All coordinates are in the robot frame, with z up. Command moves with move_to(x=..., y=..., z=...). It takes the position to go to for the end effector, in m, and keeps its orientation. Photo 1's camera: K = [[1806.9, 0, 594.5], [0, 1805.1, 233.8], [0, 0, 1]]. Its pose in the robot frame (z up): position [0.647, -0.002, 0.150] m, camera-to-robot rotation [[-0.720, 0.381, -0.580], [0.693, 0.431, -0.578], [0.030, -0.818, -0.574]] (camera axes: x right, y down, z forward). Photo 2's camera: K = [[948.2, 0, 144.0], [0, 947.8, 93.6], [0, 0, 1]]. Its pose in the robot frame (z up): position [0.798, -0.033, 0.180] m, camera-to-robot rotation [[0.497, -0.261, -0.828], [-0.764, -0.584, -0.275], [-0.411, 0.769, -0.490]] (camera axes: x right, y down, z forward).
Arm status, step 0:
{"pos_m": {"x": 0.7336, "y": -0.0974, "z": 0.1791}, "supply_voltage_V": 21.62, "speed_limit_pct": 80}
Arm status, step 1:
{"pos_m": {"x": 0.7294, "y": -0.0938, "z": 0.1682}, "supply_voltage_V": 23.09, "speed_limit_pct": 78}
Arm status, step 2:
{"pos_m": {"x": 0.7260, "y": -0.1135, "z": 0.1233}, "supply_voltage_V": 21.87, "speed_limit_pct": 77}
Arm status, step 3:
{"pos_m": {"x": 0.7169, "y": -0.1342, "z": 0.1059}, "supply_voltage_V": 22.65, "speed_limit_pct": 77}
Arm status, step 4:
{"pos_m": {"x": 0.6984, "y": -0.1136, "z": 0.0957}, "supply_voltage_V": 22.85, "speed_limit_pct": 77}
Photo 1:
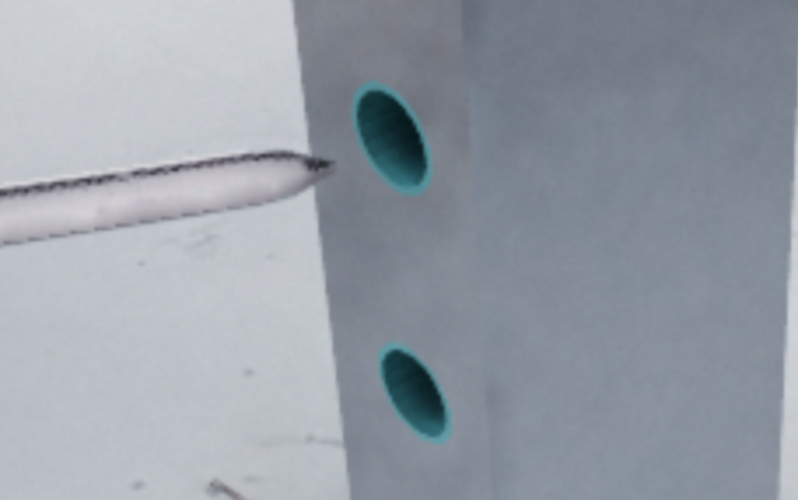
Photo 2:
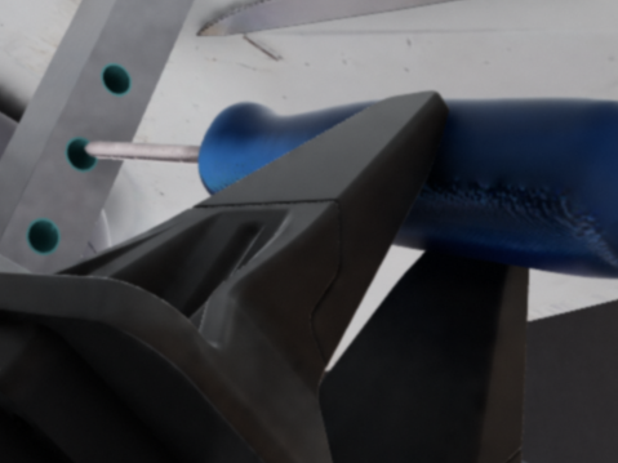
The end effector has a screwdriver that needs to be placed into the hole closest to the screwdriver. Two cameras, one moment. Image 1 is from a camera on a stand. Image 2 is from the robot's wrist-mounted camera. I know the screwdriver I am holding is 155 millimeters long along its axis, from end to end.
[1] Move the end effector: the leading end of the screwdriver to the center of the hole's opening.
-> move_to(x=0.6913, y=-0.1155, z=0.0944)
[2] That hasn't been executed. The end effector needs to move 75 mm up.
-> move_to(x=0.6984, y=-0.1136, z=0.1707)
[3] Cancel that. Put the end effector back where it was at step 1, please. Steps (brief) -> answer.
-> Now at {"x": 0.6984, "y": -0.1136, "z": 0.0957}
Move by {"x": 0.0310, "y": 0.0198, "z": 0.0725}
x: 0.6984 + 0.0310 = 0.7294
y: -0.1136 + 0.0198 = -0.0938
z: 0.0957 + 0.0725 = 0.1682
So: move_to(x=0.7294, y=-0.0938, z=0.1682)
